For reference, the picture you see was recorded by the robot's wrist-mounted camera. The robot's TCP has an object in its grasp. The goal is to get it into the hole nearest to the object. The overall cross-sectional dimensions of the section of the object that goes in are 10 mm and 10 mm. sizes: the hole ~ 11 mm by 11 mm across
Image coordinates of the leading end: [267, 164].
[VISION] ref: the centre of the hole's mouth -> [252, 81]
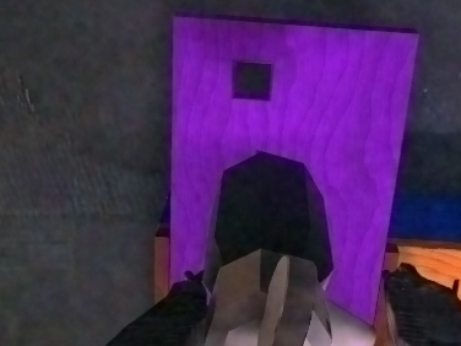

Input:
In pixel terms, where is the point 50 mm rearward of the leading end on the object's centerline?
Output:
[267, 254]

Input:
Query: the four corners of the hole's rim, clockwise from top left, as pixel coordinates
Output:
[234, 61], [273, 64], [270, 101], [232, 98]

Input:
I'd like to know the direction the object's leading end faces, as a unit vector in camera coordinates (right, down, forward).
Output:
[0.01, -0.45, 0.89]

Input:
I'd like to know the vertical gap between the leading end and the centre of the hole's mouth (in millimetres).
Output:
28.2 mm

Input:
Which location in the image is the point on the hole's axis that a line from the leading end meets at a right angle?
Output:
[249, 111]

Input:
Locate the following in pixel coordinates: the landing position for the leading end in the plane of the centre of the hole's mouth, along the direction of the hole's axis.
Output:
[269, 130]

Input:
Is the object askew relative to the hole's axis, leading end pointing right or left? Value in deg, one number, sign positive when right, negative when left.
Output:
-1

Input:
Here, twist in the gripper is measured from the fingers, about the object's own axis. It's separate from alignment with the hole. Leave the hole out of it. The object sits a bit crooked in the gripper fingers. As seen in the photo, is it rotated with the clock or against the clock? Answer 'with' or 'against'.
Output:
with

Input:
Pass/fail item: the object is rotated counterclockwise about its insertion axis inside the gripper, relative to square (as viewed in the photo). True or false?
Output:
False

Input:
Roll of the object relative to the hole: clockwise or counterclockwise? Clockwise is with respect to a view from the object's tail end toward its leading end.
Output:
clockwise

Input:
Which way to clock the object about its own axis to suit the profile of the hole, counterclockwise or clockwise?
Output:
counterclockwise

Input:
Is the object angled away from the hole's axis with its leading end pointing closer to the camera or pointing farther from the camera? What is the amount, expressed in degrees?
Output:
closer, 1°

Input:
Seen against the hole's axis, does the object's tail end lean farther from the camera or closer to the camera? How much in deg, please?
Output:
farther, 1°

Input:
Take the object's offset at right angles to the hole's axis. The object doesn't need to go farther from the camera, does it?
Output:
No, it doesn't.

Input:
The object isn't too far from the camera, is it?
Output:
Yes, it is.
